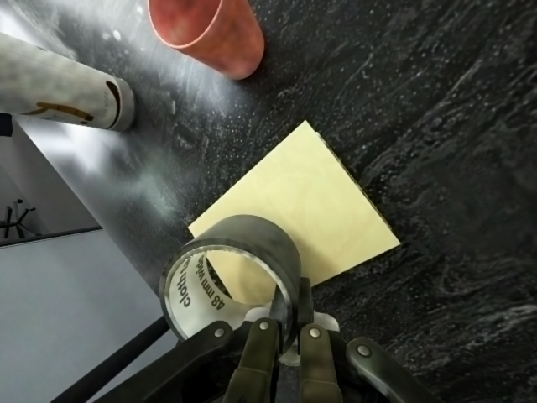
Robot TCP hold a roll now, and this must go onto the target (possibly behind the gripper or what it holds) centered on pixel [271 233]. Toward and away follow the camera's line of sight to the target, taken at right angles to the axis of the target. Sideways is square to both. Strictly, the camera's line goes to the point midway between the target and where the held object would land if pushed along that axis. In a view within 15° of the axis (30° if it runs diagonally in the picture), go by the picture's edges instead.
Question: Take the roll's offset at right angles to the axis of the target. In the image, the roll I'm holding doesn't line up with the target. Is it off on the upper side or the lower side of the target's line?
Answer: lower

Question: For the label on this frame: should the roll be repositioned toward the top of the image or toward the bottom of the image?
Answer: Top

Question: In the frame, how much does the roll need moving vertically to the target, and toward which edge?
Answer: 7.5 mm, toward the top edge

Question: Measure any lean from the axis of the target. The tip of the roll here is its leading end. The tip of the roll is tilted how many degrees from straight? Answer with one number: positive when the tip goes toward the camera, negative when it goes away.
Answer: -7°

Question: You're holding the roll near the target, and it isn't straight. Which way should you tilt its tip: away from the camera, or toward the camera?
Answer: toward

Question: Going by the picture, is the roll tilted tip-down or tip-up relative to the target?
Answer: tip-up

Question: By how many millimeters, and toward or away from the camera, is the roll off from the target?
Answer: 26.3 mm away from the camera.
